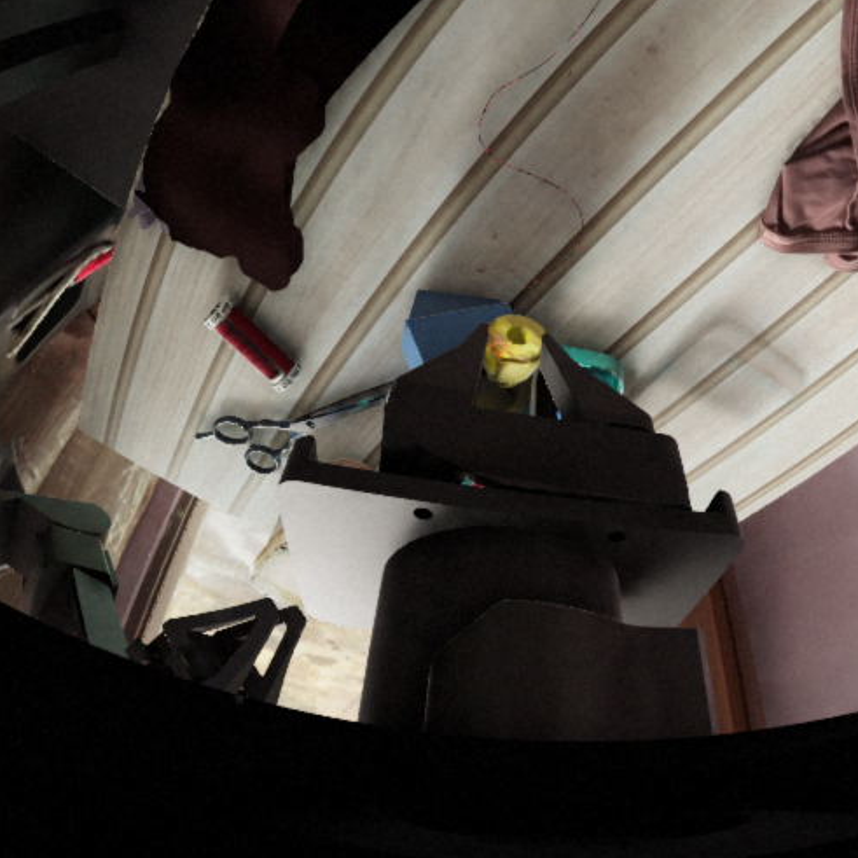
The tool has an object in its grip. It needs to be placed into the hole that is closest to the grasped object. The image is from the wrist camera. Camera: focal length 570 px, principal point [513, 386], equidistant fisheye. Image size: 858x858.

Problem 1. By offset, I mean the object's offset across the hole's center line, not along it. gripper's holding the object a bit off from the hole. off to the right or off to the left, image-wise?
to the right

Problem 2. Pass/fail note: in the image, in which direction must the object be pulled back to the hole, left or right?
Left

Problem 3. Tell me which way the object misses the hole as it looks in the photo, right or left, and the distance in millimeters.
Right, 4.3 millimeters

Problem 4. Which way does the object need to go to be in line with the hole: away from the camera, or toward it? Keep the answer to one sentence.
It needs to go toward the camera.
